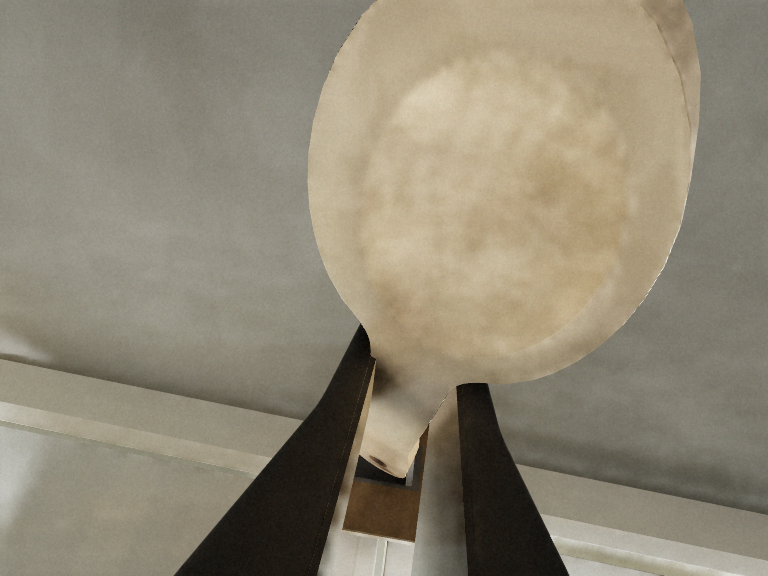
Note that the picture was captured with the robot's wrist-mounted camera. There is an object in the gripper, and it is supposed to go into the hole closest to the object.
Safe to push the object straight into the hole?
No. Turn the object 21° counterclockwise, as seen from its tail end. Then guide it straight in.
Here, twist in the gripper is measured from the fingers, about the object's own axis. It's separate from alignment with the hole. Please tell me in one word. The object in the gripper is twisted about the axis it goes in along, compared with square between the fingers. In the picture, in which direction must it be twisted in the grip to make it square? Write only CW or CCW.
CCW
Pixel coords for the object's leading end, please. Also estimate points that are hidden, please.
(381, 456)
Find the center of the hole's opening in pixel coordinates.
(380, 461)
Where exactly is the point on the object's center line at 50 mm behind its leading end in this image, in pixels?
(394, 419)
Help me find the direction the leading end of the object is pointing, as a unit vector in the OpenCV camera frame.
[-0.07, 0.56, 0.83]
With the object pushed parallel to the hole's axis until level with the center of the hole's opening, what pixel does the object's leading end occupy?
(380, 462)
